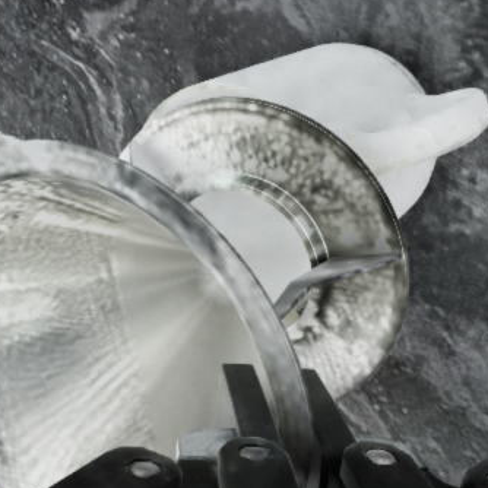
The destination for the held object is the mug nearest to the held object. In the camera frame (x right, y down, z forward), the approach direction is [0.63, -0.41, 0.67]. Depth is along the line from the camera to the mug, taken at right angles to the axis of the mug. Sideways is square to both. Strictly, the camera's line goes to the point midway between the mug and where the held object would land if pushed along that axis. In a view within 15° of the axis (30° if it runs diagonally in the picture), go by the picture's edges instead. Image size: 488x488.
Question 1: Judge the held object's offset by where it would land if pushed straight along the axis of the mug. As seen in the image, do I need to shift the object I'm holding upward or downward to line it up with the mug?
upward
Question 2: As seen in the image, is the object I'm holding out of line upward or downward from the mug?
downward
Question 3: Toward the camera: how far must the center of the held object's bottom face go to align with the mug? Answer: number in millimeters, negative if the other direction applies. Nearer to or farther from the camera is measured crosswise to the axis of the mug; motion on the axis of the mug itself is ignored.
-6.2
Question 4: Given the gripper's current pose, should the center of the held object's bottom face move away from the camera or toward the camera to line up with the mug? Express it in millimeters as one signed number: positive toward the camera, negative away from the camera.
-6.2
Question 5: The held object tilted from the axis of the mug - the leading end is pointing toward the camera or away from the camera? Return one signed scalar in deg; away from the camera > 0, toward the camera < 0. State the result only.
+9
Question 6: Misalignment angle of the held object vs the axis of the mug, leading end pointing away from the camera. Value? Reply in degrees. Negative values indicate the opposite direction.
+9
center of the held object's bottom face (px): x=239, y=264
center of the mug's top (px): x=225, y=209
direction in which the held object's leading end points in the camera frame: [0.52, -0.35, 0.78]
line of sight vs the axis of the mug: 40°
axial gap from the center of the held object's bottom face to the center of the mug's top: 16.3 mm
